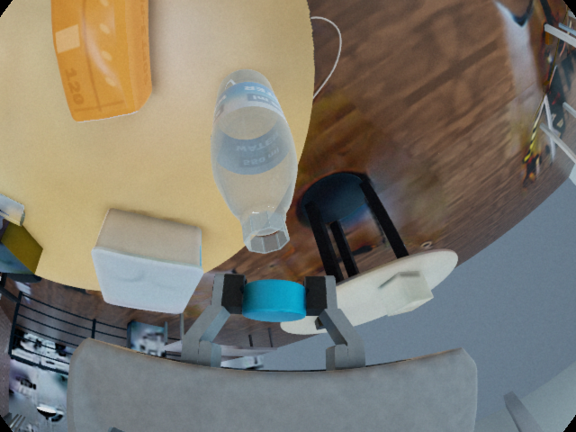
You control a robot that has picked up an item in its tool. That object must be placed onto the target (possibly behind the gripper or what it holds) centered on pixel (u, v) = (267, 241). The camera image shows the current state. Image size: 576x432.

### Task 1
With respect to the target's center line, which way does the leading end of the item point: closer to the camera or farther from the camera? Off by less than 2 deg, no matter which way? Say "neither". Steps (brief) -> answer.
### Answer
Leading end at x=274, y=288
10 mm back along its center line: x=274, y=307
If it were straight, that would be at x=278, y=306
The difference has a component of 0.6 px farther from the camera
At about 0.63 px/mm, that's 0.6 / 0.63 = 1.0 mm
Its rear end leans asin(1.0 / 10) = 6° that way, so its leading end points closer to the camera
Answer: Closer
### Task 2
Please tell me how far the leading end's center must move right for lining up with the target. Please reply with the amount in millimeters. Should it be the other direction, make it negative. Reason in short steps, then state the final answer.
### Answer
Leading end at x=274, y=288, target at x=267, y=241
Gap along the axis ≈ 26.3 mm
Pushed straight on, it lands at x=266, y=245
Its miss has a component of 0.9 px left
Scale that way ≈ 1.81 px/mm
Offset = 0.9 / 1.81 = 0.5 mm
Answer: 0.5
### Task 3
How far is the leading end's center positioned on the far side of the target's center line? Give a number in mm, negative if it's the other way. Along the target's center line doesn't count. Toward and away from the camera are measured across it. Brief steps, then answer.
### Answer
Leading end at x=274, y=288, target at x=267, y=241
Gap along the axis ≈ 26.3 mm
Pushed straight on, it lands at x=266, y=245
Its miss has a component of 4.1 px farther from the camera
Scale that way ≈ 1.0 px/mm
Offset = 4.1 / 1.0 = 4.1 mm
Answer: 4.1
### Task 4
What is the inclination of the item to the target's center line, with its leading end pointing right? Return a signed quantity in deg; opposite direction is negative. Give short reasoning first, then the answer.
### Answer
Leading end at x=274, y=288
10 mm back along its center line: x=274, y=307
If it were straight, that would be at x=278, y=306
The difference has a component of 4.3 px left
At about 2.06 px/mm, that's 4.3 / 2.06 = 2.1 mm
Its rear end leans asin(2.1 / 10) = 12° that way, so its leading end points right
Answer: 12
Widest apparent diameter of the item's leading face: 62 px
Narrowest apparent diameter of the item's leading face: 18 px
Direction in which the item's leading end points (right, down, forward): [0.01, -0.83, 0.56]
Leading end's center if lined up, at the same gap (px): x=275, y=285
